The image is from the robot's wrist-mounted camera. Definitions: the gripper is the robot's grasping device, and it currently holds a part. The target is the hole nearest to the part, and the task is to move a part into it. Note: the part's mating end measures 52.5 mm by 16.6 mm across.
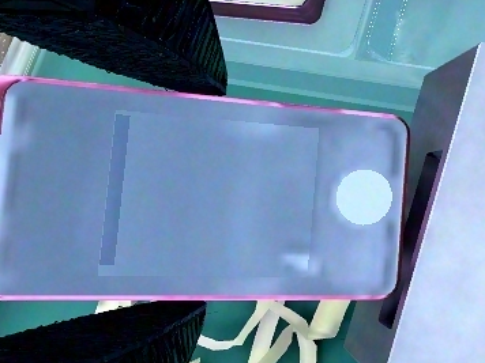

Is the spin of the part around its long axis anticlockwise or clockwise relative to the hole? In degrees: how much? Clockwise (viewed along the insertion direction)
1° clockwise
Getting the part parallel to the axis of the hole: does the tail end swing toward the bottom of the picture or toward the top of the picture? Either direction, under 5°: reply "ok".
Up
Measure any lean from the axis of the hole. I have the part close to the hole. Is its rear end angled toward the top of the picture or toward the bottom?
Bottom
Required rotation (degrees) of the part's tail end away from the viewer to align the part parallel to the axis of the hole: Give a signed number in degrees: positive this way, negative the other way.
1
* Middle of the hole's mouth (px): [410, 236]
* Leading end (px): [399, 206]
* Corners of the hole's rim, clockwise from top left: [426, 152], [443, 149], [391, 330], [377, 320]
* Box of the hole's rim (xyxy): [377, 149, 443, 330]
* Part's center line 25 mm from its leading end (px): [312, 201]
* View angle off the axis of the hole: 75°
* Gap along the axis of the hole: 6 mm
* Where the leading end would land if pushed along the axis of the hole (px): [418, 211]
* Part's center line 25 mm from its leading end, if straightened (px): [315, 182]
